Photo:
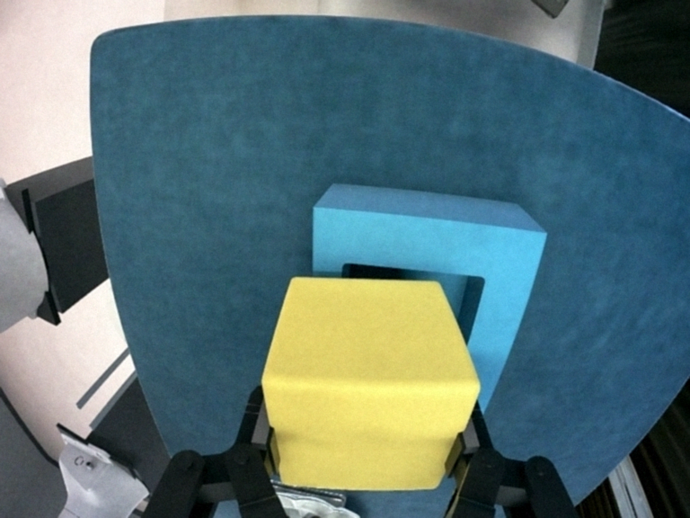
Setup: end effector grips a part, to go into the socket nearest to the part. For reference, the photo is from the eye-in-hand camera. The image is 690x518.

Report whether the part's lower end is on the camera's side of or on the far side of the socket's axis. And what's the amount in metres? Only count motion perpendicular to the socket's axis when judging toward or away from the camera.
Far side, 0.0011 m
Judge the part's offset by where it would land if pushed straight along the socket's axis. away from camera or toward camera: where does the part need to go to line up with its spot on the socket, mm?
toward camera, 1.1 mm
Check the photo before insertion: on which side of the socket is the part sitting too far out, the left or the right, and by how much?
The left, 22.1 mm
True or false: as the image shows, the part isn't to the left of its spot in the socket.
False
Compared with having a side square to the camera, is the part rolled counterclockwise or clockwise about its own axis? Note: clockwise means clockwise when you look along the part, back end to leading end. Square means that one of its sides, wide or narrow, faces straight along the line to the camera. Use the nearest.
Clockwise
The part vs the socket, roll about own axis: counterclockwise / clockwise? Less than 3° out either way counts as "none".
none
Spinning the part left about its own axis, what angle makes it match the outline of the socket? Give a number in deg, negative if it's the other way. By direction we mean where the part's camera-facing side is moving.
-1
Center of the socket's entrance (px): (405, 328)
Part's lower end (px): (362, 337)
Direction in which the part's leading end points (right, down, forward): [0.03, -0.43, 0.90]
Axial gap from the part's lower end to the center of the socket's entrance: 0.0092 m
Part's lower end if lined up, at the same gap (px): (405, 339)
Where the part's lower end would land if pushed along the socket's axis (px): (364, 326)
